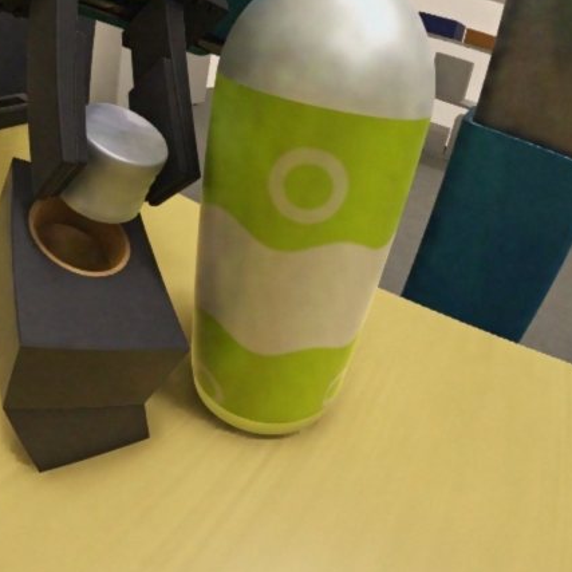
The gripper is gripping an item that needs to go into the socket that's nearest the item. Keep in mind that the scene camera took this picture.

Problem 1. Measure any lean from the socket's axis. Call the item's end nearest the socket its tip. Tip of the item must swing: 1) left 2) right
1

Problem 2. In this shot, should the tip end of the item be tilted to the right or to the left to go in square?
It should be tilted to the left.

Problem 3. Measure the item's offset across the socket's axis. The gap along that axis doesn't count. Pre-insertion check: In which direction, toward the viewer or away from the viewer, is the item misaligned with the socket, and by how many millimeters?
Away from the viewer, 1.3 mm

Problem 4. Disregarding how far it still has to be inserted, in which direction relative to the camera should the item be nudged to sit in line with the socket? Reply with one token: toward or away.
toward

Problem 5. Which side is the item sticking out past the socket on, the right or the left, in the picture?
left

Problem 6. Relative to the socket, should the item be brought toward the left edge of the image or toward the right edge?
It should be brought toward the right edge.
